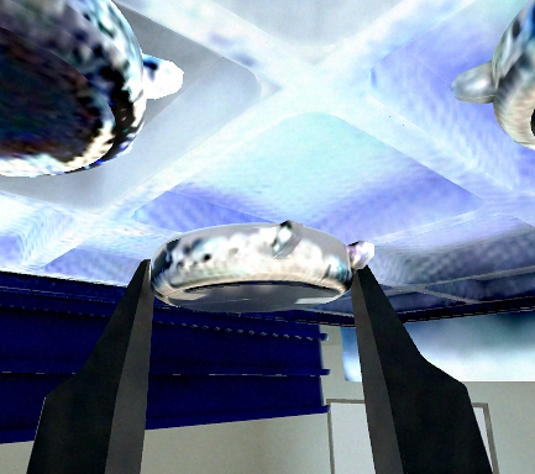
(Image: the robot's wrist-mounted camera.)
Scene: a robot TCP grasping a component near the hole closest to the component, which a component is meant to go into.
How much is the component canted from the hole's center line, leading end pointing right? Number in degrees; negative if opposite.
-1
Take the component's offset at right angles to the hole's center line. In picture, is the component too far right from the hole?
No
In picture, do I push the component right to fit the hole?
Yes
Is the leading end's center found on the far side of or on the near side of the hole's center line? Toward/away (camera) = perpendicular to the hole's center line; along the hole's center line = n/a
Far side
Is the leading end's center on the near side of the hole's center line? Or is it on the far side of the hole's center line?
Far side
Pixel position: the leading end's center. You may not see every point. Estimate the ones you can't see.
x=249, y=247
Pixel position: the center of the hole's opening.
x=301, y=213
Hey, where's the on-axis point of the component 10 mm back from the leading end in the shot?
x=251, y=289
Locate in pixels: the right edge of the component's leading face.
x=341, y=242
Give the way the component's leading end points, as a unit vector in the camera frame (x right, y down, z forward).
[-0.02, -0.95, 0.31]
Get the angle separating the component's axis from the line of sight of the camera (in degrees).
73°
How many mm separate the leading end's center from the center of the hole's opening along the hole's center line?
6.5 mm
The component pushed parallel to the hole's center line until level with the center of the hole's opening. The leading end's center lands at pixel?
x=249, y=221
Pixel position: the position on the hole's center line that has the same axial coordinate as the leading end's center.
x=302, y=240
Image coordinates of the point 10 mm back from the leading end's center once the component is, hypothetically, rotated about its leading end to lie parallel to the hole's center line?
x=250, y=289
